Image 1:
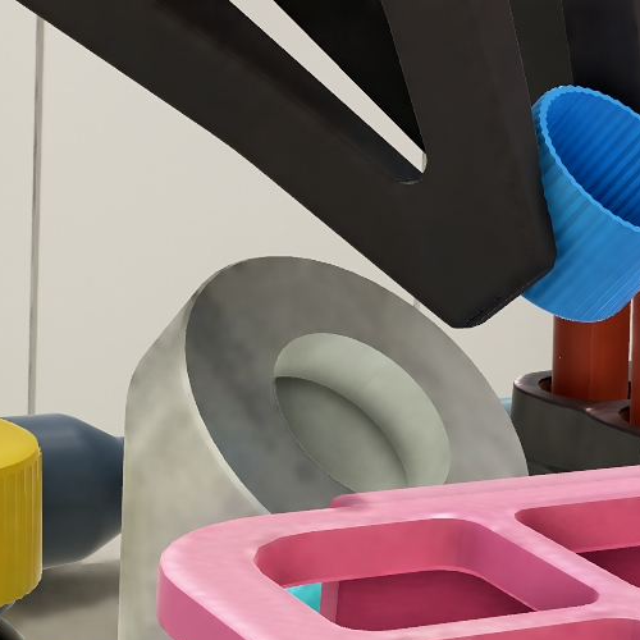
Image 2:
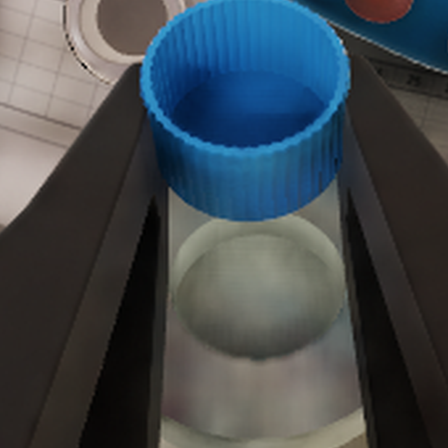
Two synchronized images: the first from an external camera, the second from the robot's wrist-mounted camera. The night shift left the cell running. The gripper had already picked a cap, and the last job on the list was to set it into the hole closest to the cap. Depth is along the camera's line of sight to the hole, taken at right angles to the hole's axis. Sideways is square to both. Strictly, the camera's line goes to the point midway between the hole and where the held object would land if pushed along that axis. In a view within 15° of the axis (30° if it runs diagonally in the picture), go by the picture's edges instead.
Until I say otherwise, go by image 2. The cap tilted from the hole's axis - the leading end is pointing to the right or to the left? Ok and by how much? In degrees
right, 0.9°

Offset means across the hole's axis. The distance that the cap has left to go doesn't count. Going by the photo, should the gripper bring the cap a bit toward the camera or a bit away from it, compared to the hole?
A bit toward the camera, 1.7 mm.

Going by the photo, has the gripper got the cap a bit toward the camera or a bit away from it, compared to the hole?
A bit away from the camera, 1.7 mm.
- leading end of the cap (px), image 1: (540, 248)
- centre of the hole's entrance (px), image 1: (363, 417)
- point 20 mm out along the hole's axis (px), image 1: (461, 310)
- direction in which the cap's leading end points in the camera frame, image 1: [-0.54, 0.60, 0.59]
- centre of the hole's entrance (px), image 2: (257, 281)
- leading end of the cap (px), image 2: (250, 144)
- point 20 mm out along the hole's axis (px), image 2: (254, 213)
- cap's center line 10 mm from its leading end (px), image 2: (246, 93)
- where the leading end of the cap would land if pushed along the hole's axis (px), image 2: (255, 270)
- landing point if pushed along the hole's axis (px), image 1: (372, 429)
